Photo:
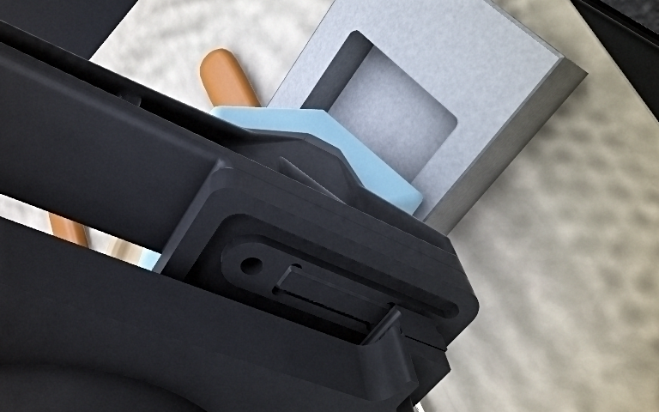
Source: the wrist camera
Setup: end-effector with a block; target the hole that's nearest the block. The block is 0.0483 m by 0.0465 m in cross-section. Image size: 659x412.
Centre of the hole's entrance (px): (361, 131)
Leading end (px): (337, 203)
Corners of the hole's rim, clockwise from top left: (354, 26), (460, 121), (368, 236), (278, 140)
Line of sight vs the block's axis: 31 degrees
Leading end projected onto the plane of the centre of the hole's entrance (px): (342, 203)
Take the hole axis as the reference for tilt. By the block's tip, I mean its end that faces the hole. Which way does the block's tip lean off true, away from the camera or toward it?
Away
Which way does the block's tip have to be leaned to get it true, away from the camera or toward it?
Toward
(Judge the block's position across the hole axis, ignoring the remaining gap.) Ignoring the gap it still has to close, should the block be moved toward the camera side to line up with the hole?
Yes
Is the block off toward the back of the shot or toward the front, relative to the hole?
Toward the back
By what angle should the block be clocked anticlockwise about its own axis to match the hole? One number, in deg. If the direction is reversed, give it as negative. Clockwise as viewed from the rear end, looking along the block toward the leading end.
-2
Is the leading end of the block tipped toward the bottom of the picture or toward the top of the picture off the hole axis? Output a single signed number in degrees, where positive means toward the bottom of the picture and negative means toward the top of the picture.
-4
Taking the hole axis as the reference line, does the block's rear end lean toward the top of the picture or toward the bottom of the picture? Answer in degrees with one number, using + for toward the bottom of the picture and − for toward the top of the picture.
4
